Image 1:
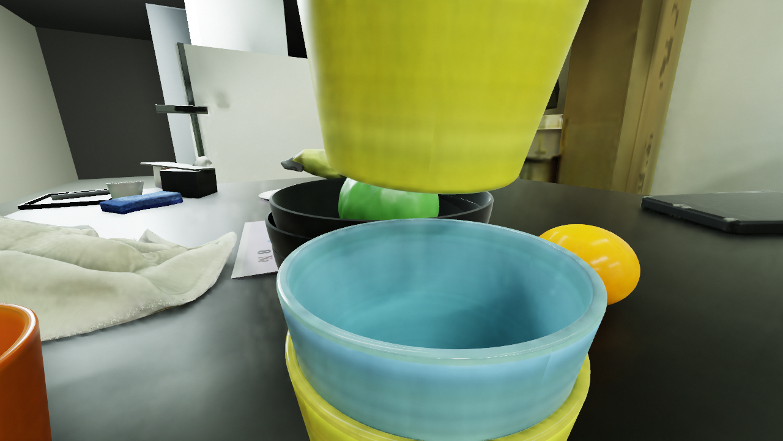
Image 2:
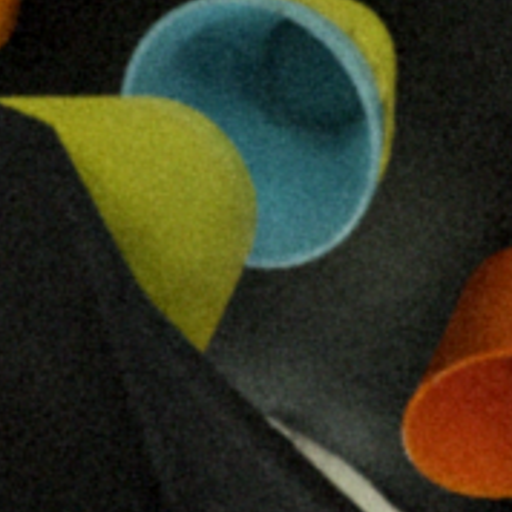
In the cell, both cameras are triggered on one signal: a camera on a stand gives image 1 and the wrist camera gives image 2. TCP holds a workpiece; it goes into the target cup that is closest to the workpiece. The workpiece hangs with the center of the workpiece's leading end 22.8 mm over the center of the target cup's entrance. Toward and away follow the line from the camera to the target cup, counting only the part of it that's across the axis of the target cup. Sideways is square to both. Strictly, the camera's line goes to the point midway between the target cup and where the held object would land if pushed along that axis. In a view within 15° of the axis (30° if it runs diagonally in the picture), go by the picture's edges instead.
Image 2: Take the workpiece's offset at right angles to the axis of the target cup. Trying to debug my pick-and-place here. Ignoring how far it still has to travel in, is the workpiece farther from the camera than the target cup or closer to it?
Farther
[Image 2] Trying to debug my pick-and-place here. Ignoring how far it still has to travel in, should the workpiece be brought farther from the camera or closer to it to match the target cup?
Closer
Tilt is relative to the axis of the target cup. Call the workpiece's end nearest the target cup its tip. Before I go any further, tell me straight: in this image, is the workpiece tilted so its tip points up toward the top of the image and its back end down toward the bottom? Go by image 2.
No
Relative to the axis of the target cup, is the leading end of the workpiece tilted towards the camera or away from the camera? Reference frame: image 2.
Away
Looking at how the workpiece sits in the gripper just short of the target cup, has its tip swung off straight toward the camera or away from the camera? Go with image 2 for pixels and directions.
Its tip has swung 9° away from the camera.
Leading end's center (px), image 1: (420, 165)
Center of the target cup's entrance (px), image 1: (430, 256)
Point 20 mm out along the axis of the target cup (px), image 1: (432, 181)
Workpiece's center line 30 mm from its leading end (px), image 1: (431, 50)
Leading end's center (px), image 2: (155, 202)
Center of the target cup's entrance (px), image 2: (237, 142)
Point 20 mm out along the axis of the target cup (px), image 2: (201, 171)
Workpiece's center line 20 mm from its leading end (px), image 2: (112, 230)
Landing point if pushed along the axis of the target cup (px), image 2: (199, 168)
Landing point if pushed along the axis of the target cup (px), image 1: (419, 237)
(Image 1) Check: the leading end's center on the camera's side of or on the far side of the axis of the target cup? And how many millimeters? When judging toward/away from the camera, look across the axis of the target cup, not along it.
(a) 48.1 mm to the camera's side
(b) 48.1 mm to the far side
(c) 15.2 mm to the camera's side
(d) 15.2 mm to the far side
d
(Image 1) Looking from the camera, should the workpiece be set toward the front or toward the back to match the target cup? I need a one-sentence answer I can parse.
It should be set toward the front.
